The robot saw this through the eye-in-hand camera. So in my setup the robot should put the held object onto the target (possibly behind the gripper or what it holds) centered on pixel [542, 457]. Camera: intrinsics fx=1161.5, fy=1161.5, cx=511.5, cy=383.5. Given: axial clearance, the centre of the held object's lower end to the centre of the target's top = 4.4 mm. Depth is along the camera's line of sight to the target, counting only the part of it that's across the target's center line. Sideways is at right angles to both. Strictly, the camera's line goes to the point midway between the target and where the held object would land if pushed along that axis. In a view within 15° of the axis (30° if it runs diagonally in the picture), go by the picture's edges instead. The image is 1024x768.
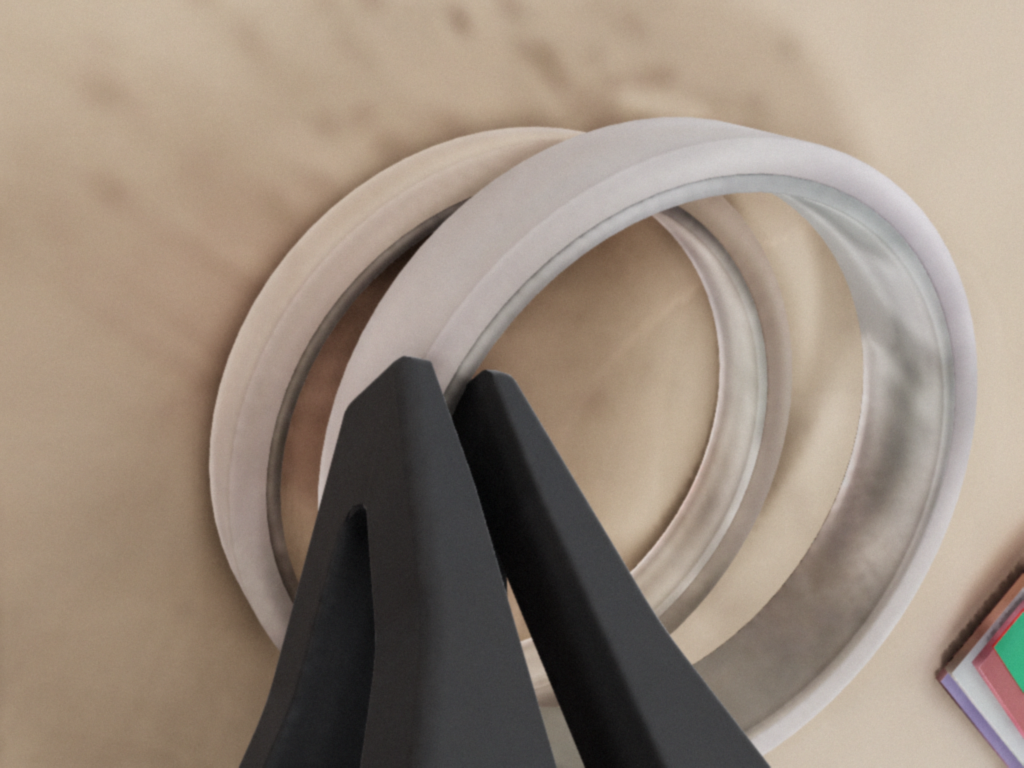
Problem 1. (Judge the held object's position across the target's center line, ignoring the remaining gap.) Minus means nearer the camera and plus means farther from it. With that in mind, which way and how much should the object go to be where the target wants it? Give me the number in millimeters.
-10 mm
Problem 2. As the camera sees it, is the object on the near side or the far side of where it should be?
the far side
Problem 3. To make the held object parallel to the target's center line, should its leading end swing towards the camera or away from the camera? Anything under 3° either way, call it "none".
none
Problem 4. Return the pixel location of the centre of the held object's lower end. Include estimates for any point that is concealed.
(638, 455)
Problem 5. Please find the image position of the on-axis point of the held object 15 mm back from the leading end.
(701, 500)
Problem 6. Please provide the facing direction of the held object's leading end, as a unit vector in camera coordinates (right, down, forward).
[-0.45, -0.33, 0.83]
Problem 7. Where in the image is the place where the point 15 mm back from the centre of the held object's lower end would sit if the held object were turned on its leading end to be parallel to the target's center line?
(702, 500)
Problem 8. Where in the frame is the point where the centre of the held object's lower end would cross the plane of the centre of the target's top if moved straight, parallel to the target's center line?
(622, 443)
